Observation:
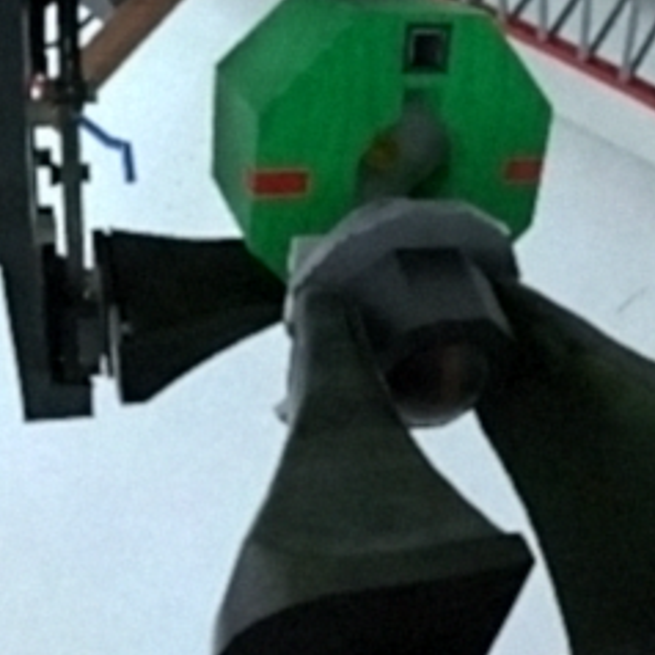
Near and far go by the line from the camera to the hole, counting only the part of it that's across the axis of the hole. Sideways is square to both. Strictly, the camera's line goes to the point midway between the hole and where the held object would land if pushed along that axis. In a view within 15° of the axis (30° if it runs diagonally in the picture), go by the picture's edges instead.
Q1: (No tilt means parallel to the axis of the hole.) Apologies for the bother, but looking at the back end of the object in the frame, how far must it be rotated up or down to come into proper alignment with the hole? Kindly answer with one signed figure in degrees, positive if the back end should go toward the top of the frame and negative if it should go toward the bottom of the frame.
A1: +14°
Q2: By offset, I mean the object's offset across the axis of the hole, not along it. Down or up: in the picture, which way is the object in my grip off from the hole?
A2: down
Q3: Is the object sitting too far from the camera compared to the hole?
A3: No
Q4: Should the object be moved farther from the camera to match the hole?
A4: Yes
